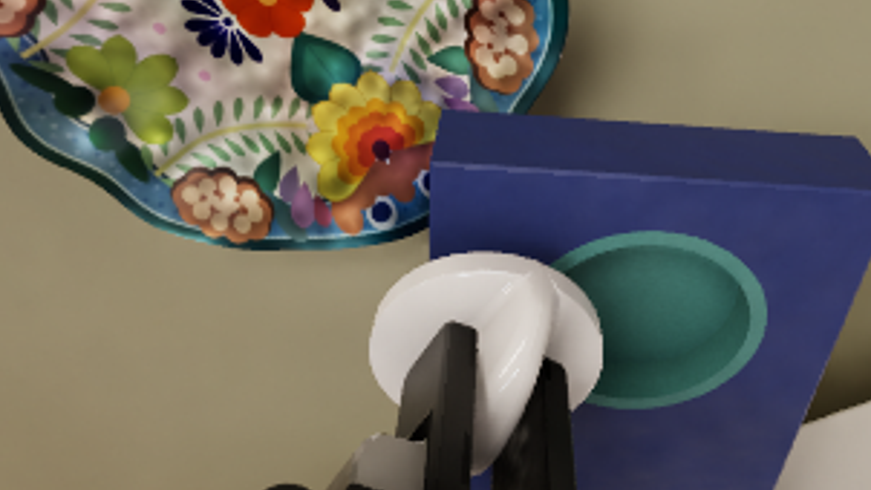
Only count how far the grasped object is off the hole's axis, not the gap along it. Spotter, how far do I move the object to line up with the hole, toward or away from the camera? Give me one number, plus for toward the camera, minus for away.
-9.9 mm
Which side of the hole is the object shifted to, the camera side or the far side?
The camera side, 9.9 mm.
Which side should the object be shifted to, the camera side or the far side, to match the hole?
The far side, 9.9 mm.
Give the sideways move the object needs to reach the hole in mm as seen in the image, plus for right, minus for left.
+35.6 mm
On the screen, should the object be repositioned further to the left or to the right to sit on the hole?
It should be repositioned further to the right.
